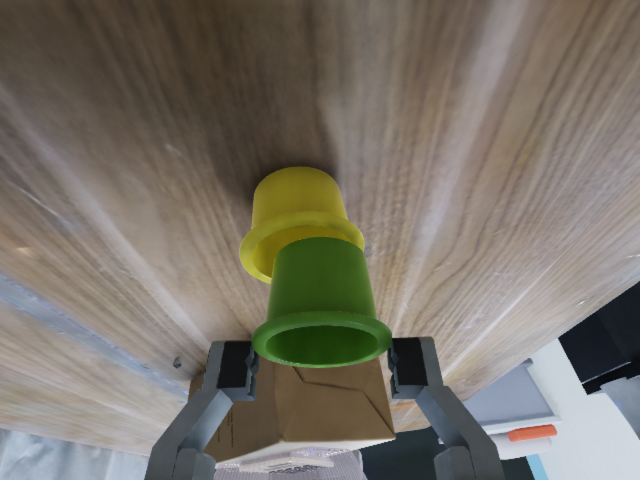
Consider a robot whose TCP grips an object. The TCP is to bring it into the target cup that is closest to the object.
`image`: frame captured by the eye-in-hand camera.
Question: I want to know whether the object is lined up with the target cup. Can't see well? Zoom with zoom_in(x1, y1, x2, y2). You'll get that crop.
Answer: zoom_in(170, 150, 420, 400)
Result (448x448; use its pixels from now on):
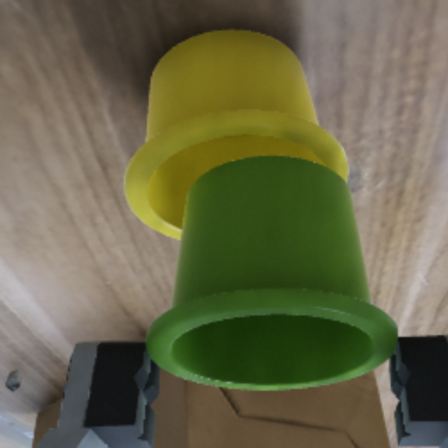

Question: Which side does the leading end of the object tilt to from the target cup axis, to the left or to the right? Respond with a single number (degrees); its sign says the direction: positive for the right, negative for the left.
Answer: 5

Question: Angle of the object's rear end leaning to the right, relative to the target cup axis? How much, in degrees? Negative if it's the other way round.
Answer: -5

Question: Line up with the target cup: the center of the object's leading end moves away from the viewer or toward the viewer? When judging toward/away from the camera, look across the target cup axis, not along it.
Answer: Away

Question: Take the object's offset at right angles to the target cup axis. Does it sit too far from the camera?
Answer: No.
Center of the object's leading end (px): x=269, y=203
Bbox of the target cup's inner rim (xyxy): [148, 137, 328, 237]
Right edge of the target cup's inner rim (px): x=328, y=182
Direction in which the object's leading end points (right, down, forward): [-0.02, -0.81, 0.59]
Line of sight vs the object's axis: 58°
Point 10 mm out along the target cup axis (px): x=242, y=228
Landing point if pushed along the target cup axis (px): x=266, y=183
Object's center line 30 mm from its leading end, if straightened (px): x=285, y=323
